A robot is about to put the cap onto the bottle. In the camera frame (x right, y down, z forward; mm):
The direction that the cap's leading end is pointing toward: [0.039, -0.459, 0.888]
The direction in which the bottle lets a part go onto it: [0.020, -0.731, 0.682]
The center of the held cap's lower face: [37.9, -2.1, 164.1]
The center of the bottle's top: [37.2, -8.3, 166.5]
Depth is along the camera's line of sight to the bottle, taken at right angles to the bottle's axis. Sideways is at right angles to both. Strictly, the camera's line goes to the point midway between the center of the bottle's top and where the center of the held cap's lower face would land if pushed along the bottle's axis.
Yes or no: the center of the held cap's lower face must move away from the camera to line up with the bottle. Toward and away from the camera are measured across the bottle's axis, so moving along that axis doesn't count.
no
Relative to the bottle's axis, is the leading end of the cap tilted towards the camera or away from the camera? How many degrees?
19° away
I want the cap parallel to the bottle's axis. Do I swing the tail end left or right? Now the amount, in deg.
4° left
